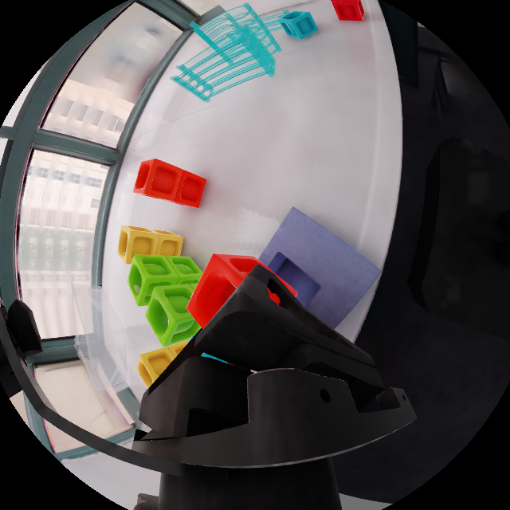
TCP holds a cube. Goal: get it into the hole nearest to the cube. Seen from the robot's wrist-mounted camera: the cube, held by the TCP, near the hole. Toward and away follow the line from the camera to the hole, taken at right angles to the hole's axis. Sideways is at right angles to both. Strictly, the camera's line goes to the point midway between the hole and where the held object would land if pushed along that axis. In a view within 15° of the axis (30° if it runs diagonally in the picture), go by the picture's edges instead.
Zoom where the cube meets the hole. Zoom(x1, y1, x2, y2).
zoom(190, 200, 360, 370)
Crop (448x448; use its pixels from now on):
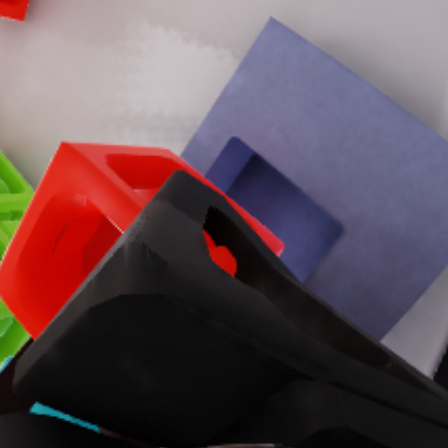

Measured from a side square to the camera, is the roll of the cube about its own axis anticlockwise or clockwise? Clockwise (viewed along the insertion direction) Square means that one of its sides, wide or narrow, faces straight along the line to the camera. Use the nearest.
Anticlockwise

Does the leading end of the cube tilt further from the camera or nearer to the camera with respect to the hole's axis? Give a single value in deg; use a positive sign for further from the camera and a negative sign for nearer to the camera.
1
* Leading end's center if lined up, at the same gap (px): (209, 248)

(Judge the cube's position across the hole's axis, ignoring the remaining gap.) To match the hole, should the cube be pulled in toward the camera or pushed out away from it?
Pulled in

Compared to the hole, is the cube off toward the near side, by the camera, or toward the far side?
Toward the far side, 8.6 mm.
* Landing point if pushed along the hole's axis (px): (221, 244)
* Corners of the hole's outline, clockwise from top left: (233, 133), (346, 228), (254, 337), (158, 242)
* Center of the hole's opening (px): (245, 237)
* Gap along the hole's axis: 24.2 mm
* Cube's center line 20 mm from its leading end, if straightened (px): (141, 267)
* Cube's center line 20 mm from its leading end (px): (142, 267)
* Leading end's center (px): (182, 255)
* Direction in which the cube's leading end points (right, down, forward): [0.52, 0.04, 0.86]
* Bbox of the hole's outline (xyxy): [158, 133, 346, 337]
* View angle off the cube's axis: 31°
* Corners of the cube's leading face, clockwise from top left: (167, 144), (289, 244), (197, 361), (97, 261)
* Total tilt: 1°
